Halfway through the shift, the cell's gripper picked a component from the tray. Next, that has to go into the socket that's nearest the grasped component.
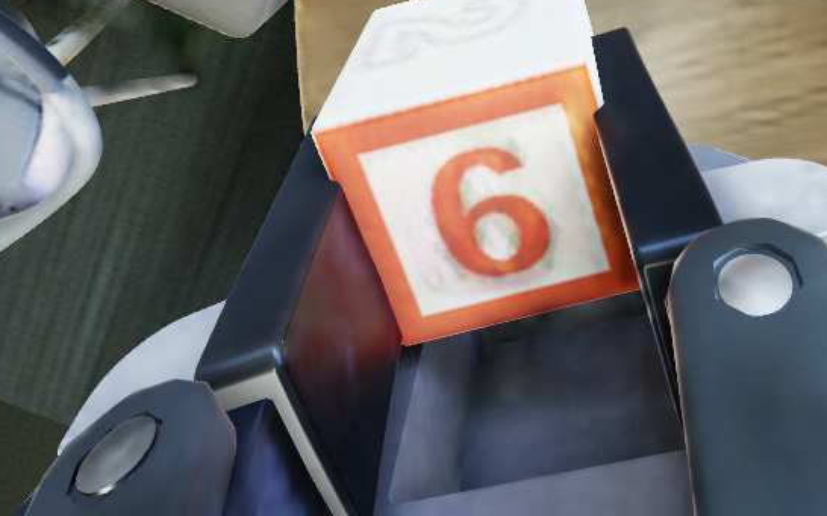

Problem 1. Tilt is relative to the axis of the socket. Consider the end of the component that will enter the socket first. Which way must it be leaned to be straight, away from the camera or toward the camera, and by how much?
Toward the camera, 2°
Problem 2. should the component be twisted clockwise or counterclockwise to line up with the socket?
clockwise
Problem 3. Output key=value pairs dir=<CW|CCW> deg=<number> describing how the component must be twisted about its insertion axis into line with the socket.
dir=CW deg=2
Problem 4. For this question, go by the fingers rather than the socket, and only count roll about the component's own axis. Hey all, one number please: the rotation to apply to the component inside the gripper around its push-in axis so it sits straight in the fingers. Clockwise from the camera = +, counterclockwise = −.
-3°
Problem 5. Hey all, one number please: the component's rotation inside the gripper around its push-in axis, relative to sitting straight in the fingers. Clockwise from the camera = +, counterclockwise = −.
3°
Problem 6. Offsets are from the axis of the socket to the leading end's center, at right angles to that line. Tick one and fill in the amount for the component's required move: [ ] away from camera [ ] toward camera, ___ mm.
Toward camera, 12 mm
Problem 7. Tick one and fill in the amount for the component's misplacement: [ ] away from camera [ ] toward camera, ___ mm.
Away from camera, 12 mm
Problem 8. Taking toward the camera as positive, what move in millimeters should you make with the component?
12 mm
